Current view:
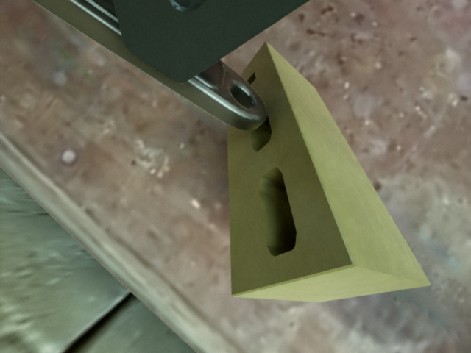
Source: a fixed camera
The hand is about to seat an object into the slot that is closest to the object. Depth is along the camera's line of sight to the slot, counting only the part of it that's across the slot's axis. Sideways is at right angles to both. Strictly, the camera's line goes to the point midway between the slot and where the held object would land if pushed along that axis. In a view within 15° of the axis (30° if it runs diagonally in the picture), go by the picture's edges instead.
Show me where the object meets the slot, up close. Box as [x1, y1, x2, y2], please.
[110, 0, 400, 290]
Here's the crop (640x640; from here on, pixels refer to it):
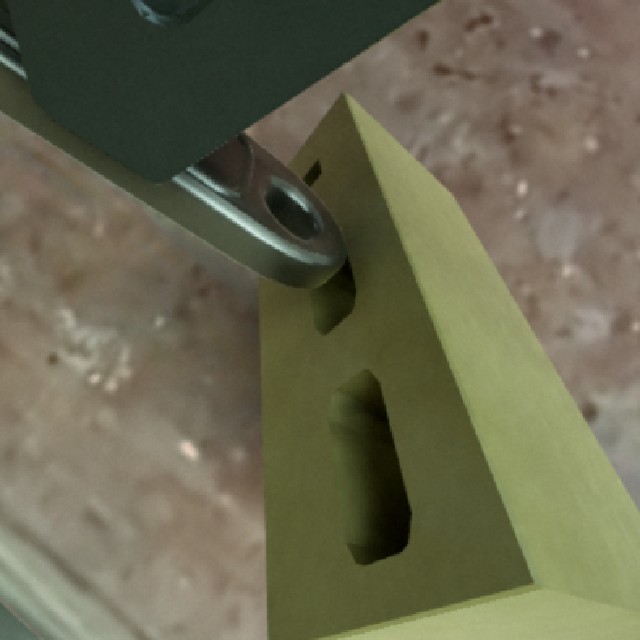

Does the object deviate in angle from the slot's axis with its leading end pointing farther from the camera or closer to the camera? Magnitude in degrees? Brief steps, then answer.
If it were straight, the object would be seen about 61° from end-on
It's seen about 66° from end-on
Its back end leans 66 - 61 = 5° farther from the camera, so its leading end points closer to the camera
Answer: 5° closer

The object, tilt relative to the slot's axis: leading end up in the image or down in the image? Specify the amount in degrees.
1° down

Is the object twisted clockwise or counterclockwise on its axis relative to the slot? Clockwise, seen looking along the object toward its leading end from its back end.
clockwise

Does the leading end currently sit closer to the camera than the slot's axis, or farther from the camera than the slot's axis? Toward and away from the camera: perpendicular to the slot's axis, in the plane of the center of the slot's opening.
closer

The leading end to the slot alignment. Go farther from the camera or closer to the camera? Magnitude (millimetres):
4.8 mm farther

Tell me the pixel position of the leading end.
(338, 263)

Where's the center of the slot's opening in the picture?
(328, 276)

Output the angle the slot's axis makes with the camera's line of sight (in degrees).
61

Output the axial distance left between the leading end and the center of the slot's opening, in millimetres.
2.5

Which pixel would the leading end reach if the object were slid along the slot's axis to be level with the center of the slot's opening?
(348, 270)

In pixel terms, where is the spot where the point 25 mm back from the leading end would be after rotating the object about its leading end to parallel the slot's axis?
(208, 174)
